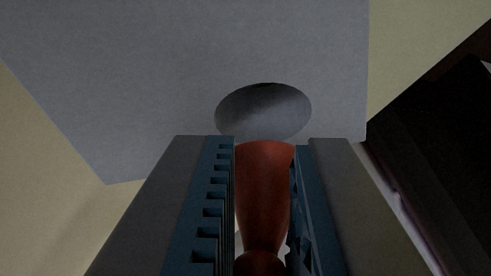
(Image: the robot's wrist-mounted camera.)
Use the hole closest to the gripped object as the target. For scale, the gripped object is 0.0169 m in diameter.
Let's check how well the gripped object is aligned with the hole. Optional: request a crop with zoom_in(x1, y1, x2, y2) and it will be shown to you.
zoom_in(120, 6, 390, 276)
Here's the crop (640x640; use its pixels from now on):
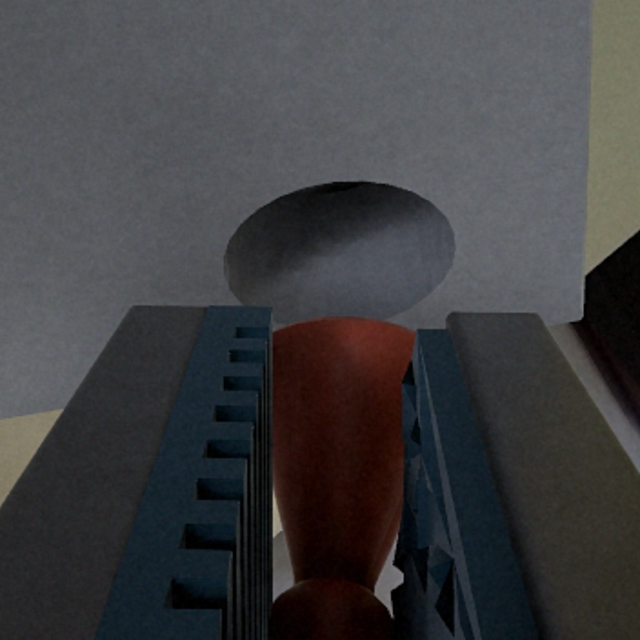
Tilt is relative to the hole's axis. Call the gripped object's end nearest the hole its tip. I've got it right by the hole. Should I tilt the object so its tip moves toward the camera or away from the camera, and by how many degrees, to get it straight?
Tip away from the camera, 2°
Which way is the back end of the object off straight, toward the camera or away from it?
Away from the camera, by 2°.
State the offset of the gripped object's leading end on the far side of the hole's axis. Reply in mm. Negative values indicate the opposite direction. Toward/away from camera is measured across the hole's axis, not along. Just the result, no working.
2
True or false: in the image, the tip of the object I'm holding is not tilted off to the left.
True
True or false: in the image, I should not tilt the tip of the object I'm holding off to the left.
False
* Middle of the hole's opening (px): [339, 261]
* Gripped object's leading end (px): [353, 373]
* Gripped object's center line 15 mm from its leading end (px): [336, 559]
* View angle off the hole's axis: 51°
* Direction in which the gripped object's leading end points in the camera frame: [0.11, -0.83, 0.55]
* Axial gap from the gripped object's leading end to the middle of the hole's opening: 10 mm
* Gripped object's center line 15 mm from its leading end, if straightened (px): [377, 555]
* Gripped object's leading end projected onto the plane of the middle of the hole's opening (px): [340, 273]
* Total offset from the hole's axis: 2 mm
